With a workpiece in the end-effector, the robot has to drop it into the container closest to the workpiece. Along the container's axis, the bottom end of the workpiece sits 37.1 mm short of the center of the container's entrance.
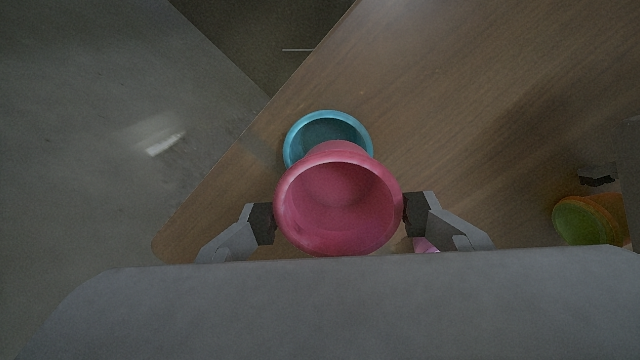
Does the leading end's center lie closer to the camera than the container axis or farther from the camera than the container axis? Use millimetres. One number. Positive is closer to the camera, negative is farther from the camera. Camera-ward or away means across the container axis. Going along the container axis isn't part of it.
1
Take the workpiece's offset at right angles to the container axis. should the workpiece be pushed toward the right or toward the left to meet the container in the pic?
toward the left
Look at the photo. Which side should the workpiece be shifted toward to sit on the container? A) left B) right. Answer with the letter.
A
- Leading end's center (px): (336, 175)
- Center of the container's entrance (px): (327, 156)
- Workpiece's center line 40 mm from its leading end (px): (337, 206)
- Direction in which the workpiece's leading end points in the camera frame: [0.06, -0.46, 0.89]
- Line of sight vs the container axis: 22°
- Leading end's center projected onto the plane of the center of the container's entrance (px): (336, 155)
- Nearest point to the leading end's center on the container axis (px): (326, 176)
